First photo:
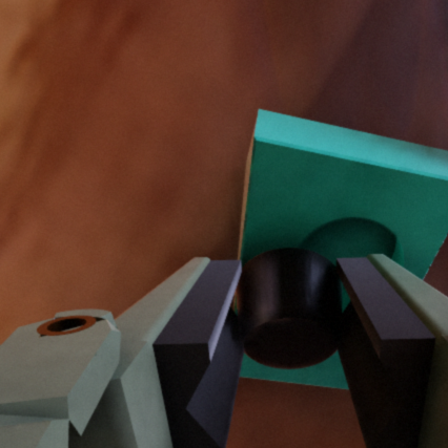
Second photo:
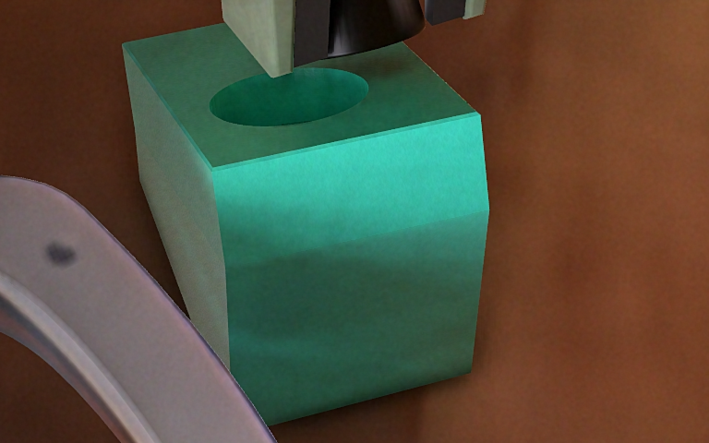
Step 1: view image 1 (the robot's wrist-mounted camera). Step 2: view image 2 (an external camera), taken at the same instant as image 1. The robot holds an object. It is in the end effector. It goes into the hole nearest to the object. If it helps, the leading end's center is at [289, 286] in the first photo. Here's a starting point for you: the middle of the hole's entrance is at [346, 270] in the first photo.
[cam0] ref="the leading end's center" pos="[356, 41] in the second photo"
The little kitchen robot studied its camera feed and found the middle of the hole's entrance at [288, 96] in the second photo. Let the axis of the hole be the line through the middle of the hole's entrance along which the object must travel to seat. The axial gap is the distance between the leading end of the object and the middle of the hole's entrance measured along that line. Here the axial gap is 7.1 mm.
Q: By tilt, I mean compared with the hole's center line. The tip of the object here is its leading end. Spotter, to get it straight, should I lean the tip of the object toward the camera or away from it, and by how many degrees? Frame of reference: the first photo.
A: Away from the camera, 11°
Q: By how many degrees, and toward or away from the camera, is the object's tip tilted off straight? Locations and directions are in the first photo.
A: 11 degrees, toward the camera.
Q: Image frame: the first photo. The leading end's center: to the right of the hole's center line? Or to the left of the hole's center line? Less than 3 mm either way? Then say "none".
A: left
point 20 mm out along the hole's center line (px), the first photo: [355, 316]
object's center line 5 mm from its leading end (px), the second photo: [351, 17]
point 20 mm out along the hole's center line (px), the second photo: [276, 1]
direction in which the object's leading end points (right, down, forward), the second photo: [0.21, 0.95, 0.23]
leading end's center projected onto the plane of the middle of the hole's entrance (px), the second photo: [360, 75]
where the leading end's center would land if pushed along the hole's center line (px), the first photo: [288, 271]
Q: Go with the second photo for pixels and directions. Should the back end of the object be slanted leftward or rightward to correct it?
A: It should be slanted rightward.
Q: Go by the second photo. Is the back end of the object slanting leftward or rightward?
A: It slants leftward.
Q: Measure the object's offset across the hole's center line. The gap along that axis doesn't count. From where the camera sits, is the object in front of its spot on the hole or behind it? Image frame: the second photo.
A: behind
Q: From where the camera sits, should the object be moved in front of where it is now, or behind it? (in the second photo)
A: in front
